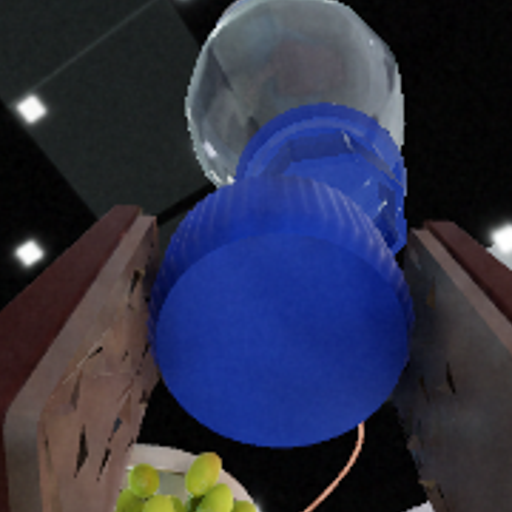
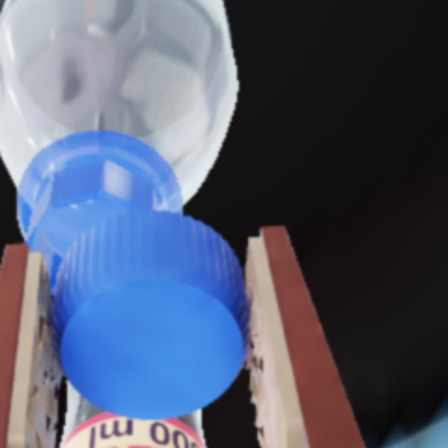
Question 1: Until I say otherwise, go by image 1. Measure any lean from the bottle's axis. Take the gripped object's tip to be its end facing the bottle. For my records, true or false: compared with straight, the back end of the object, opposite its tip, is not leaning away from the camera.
True
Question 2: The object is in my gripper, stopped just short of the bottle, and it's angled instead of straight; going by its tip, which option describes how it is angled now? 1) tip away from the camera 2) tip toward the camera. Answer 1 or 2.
1
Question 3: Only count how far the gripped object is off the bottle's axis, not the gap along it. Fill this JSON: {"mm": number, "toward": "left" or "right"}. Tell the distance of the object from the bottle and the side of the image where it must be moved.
{"mm": 9.6, "toward": "right"}
